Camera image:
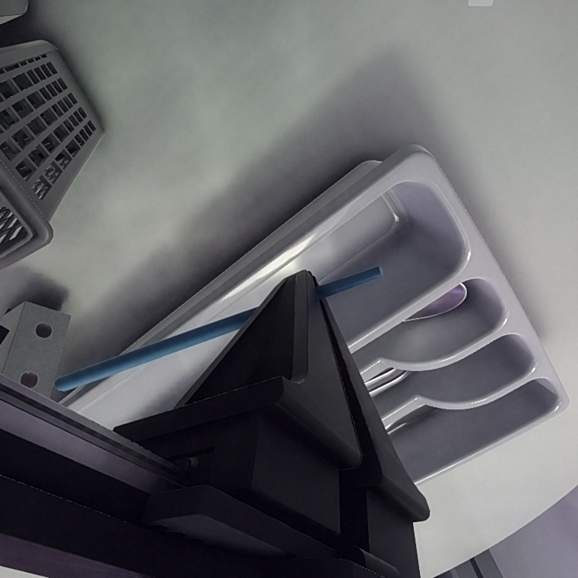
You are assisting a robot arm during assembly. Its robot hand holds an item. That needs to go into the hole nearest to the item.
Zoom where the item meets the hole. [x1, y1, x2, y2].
[10, 320, 130, 440]
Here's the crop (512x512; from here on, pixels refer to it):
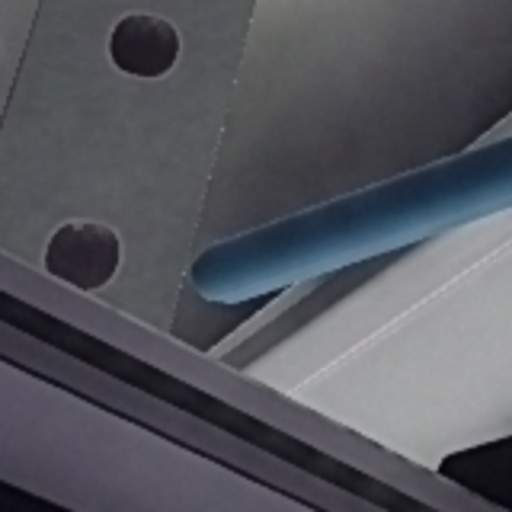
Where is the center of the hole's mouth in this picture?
[83, 255]
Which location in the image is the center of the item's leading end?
[221, 274]
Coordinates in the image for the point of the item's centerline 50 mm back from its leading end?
[474, 184]
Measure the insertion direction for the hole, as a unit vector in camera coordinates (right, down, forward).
[-0.77, 0.29, 0.57]
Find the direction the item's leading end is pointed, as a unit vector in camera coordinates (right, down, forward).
[-0.82, 0.31, 0.48]
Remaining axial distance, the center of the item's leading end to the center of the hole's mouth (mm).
35.6 mm
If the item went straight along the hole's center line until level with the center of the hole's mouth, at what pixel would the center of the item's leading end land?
[100, 316]
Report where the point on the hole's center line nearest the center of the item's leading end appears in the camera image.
[201, 208]
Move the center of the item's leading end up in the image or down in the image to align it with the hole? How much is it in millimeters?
Up, 8.5 mm
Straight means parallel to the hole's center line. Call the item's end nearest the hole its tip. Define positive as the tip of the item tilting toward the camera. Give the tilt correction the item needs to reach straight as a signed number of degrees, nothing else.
-6
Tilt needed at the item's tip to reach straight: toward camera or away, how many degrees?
Away, 6°
